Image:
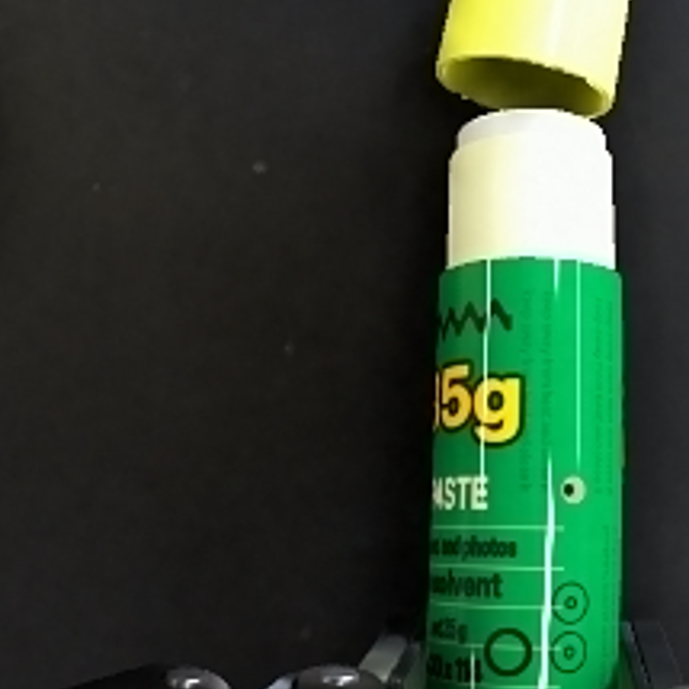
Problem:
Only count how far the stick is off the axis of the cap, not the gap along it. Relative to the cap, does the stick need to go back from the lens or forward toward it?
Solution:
Forward toward the lens, 3 mm.
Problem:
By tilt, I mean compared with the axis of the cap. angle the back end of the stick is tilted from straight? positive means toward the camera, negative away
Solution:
+5.8°
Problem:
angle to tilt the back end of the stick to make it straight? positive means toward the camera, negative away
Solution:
-5.8°
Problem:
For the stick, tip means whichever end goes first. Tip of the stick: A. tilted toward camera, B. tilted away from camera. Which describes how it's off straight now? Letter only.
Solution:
B
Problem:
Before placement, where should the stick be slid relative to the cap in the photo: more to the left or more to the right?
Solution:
It should be slid more to the left.
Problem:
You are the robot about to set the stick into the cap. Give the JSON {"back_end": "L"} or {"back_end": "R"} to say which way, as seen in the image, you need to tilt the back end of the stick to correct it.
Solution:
{"back_end": "L"}
